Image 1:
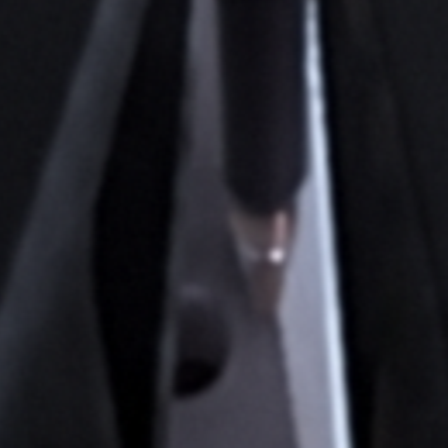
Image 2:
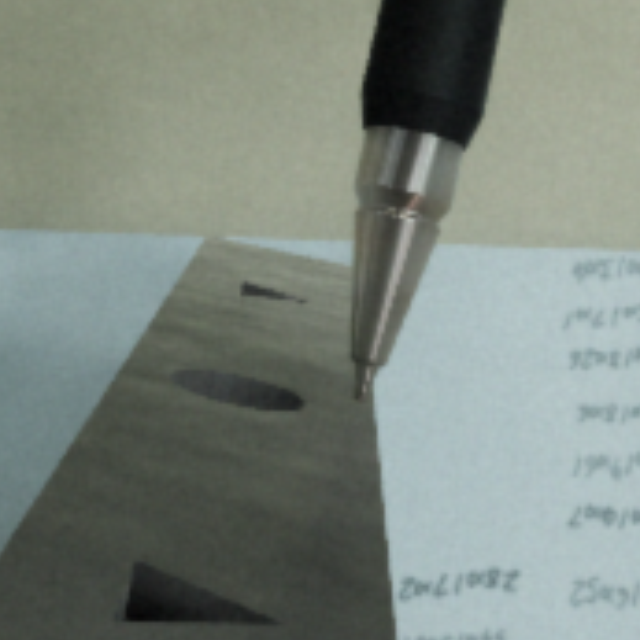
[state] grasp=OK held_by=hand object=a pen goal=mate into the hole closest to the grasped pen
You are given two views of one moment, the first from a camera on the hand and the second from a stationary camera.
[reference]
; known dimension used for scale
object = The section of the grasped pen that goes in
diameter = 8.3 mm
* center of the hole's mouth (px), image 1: [185, 339]
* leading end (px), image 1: [268, 325]
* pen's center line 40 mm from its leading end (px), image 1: [262, 56]
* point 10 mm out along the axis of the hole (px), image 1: [183, 298]
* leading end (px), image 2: [359, 402]
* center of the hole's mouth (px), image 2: [237, 389]
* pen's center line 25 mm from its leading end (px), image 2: [421, 105]
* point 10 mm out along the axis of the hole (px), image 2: [262, 270]
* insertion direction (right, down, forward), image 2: [-0.20, 0.98, 0.00]
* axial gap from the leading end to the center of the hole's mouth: 1.4 mm
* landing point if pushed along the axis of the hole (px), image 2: [356, 418]
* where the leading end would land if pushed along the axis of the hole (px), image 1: [268, 330]

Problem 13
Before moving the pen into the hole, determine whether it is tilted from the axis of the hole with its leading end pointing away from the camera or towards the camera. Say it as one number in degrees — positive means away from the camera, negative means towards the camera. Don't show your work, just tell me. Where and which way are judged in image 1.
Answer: -13

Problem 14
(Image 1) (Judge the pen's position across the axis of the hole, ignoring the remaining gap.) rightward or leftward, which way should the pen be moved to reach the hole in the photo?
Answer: leftward

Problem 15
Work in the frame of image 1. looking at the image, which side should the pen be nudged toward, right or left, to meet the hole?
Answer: left

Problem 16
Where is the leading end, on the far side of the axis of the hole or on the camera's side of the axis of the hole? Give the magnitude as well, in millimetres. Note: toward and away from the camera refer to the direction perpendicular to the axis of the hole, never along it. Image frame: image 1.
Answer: far side, 0.1 mm
